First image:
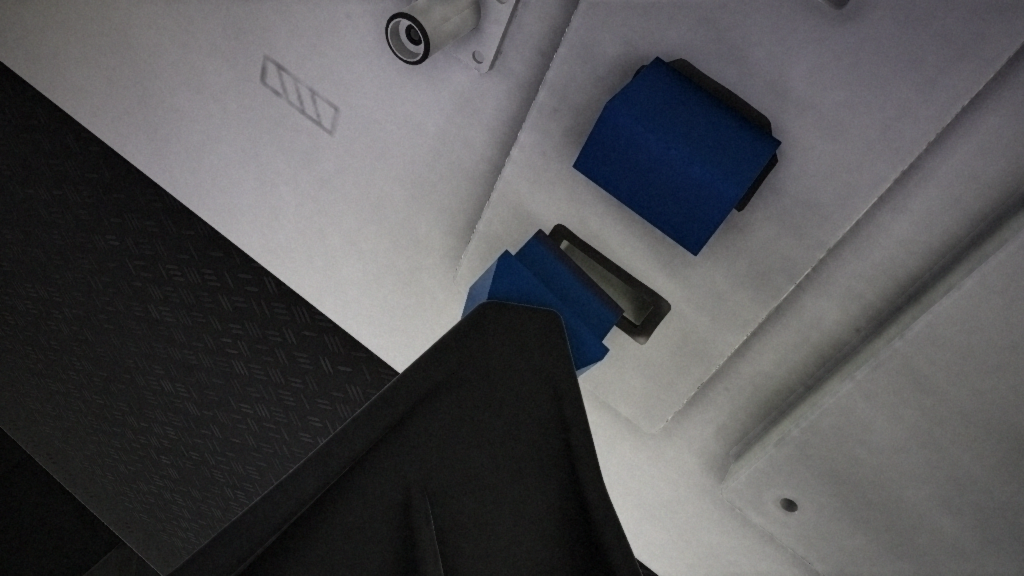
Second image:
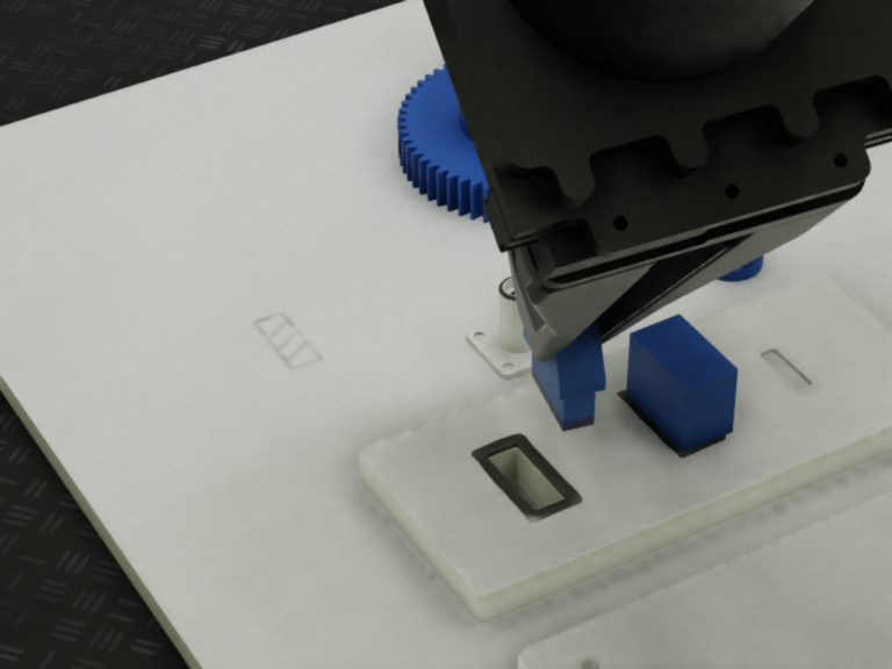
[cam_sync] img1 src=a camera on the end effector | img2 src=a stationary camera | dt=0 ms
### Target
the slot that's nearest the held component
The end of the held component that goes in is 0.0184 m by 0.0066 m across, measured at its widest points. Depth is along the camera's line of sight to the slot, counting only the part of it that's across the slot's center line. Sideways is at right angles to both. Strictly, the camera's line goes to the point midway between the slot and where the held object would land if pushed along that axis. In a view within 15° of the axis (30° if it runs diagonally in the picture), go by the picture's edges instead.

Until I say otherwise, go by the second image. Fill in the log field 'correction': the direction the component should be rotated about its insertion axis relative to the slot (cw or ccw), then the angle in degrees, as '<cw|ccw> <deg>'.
ccw 12
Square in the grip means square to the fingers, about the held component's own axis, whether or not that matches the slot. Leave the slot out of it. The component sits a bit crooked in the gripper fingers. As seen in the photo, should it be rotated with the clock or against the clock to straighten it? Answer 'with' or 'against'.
against
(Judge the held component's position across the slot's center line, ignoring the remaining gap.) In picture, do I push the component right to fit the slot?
No
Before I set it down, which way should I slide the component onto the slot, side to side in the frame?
Left
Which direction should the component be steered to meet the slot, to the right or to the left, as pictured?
It should be steered to the left.
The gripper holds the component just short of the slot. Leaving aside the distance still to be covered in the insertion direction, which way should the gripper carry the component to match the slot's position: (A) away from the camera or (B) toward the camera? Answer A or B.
B
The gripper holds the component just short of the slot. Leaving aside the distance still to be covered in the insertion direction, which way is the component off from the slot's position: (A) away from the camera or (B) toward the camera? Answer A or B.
A
